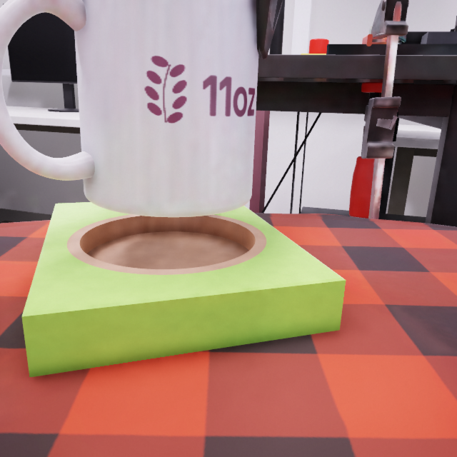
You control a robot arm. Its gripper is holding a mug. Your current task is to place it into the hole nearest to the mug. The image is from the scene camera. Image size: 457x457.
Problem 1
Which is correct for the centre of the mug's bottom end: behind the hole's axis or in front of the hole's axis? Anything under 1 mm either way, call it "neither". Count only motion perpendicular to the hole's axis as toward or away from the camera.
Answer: Behind

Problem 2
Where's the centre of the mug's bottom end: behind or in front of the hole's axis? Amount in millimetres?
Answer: 11 mm behind

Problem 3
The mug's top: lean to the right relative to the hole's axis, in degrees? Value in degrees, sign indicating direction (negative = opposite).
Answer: 1

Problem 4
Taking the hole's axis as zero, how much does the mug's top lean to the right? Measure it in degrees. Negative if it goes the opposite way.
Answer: 1

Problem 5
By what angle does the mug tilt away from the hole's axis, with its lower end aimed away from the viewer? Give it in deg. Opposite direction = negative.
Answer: 1

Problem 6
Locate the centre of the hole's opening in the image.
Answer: [170, 236]

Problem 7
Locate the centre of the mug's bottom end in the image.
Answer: [170, 196]

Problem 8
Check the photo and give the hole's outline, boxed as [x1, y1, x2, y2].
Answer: [79, 214, 254, 269]

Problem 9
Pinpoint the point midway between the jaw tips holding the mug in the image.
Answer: [249, 53]

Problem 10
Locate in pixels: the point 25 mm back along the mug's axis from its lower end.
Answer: [170, 147]

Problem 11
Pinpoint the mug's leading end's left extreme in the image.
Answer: [87, 195]

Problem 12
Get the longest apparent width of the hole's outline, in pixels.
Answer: 175

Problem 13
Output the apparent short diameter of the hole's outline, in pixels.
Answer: 55

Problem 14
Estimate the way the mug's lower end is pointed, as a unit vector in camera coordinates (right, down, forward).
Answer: [-0.05, 0.95, 0.31]

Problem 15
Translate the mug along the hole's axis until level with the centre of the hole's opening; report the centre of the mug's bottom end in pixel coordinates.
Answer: [170, 229]

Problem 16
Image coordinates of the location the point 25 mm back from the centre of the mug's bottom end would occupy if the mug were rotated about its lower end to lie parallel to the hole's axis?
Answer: [169, 147]
